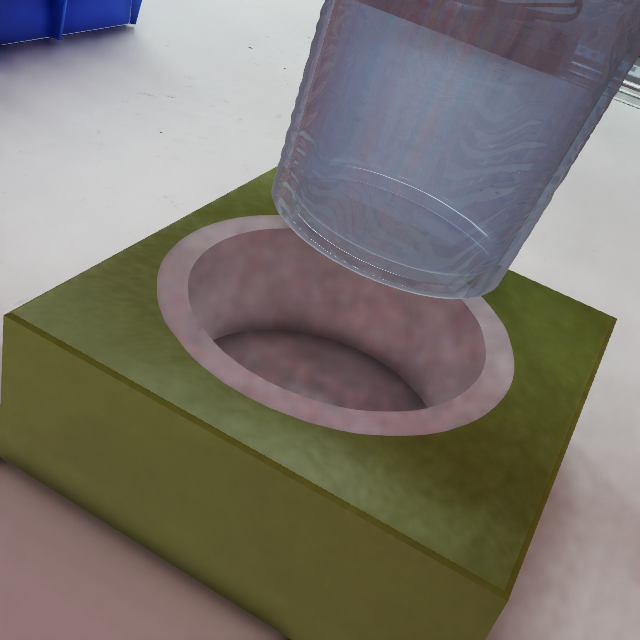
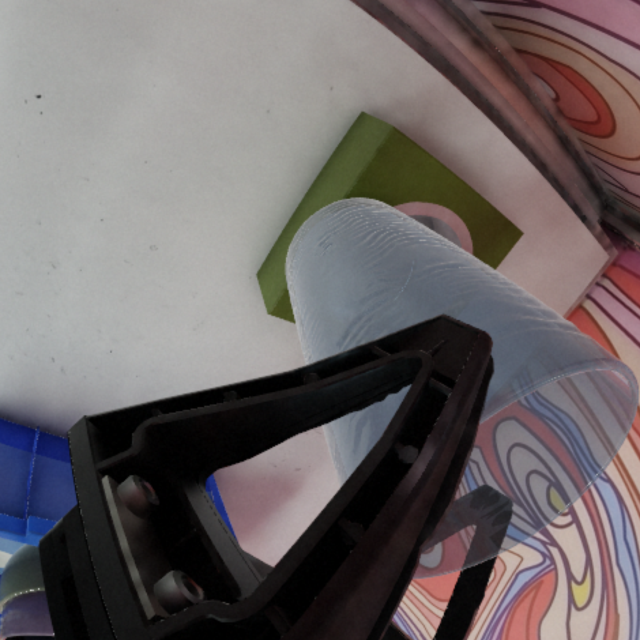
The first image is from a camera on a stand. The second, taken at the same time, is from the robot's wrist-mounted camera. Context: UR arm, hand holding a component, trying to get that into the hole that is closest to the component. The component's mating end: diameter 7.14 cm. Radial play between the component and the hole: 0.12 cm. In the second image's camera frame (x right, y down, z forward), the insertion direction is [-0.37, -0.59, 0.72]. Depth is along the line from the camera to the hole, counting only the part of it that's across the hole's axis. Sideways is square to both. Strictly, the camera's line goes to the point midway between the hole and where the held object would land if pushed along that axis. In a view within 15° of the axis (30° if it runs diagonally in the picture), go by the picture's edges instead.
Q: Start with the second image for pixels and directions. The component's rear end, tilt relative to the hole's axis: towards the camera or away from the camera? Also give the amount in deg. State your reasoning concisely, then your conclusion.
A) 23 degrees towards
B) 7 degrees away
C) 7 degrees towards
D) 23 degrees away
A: If it were straight, the component would be seen about 36° from end-on
It's seen about 29° from end-on
Its rear end leans 36 - 29 = 7° towards the camera, so its leading end points away from the camera
=> C
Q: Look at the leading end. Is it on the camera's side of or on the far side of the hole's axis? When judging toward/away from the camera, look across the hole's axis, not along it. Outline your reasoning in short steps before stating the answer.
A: The second image: leading end at (352, 262), hole at (405, 276)
The first image: leading end at (386, 232), hole at (340, 307)
Let g be the gap along the axis, d the offset away from the second image's camera, and s the offset to the right in the second image
s ≈ -17.6 mm
In the second image it looks -21.7 mm out along the axis: 0.67 g + 0.74 d + 0.04 s = -21.7
In the first image it looks 23.4 mm out along the axis: 0.85 g - 0.42 d - 0.33 s = 23.4
Solving: g = 4.6 mm, d = -32.5 mm
=> camera's side
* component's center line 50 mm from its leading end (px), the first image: (461, 58)
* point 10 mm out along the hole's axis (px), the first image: (350, 273)
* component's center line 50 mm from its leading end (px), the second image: (389, 313)
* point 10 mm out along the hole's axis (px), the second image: (413, 285)
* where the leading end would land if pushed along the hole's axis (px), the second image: (349, 258)
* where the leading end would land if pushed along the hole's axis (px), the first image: (381, 247)
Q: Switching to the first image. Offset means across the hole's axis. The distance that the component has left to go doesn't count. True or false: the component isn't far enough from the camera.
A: False
